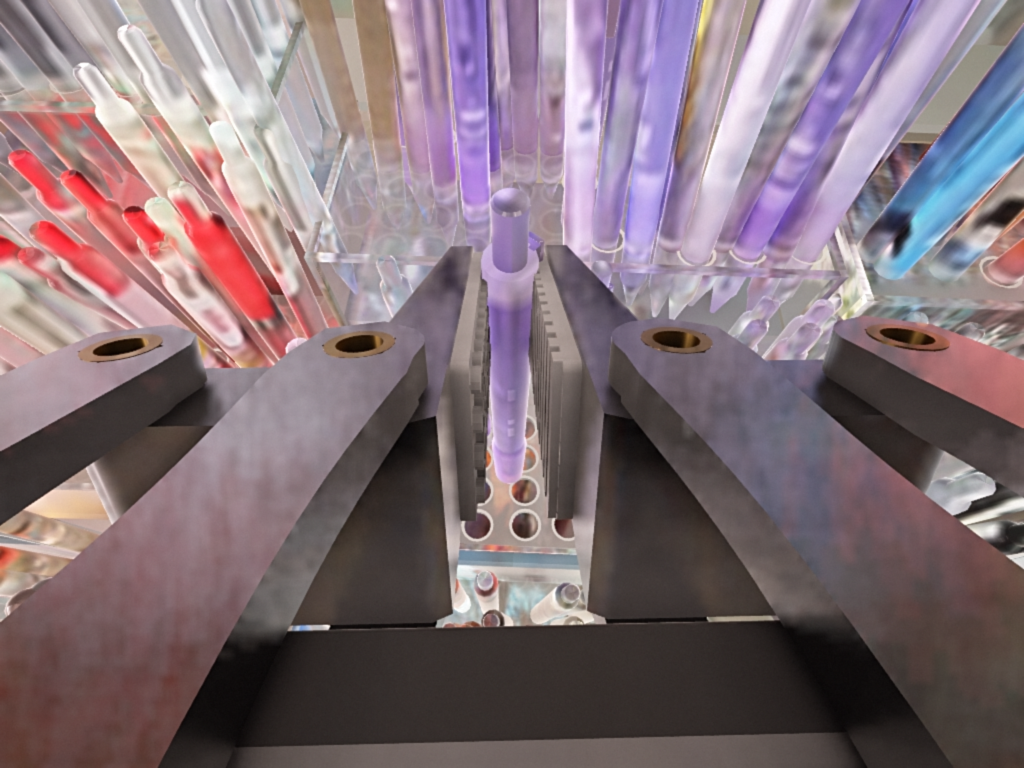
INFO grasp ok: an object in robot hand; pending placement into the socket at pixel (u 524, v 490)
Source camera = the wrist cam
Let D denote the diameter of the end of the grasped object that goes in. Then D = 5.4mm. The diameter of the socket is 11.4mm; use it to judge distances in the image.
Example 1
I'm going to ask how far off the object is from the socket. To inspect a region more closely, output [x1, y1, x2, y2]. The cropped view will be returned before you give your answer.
[440, 430, 540, 530]
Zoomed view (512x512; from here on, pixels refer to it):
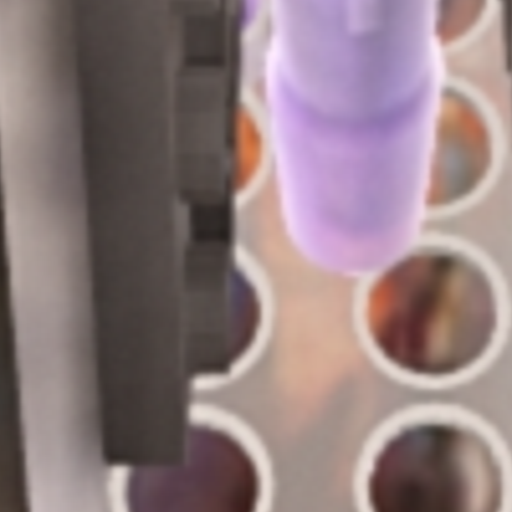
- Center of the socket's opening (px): (432, 309)
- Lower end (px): (353, 267)
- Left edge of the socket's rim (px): (365, 309)
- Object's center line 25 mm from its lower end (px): (354, 165)
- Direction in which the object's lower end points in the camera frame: [-0.01, 0.46, 0.89]
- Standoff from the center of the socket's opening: 22.7 mm
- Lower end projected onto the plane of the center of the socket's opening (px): (352, 341)
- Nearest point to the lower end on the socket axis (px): (441, 233)
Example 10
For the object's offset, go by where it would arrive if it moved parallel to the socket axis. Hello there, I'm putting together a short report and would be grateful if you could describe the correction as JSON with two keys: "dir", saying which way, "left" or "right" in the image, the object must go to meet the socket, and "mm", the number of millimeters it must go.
{"dir": "right", "mm": 6.9}
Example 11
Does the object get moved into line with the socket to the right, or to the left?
right
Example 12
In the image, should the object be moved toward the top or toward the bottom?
Top
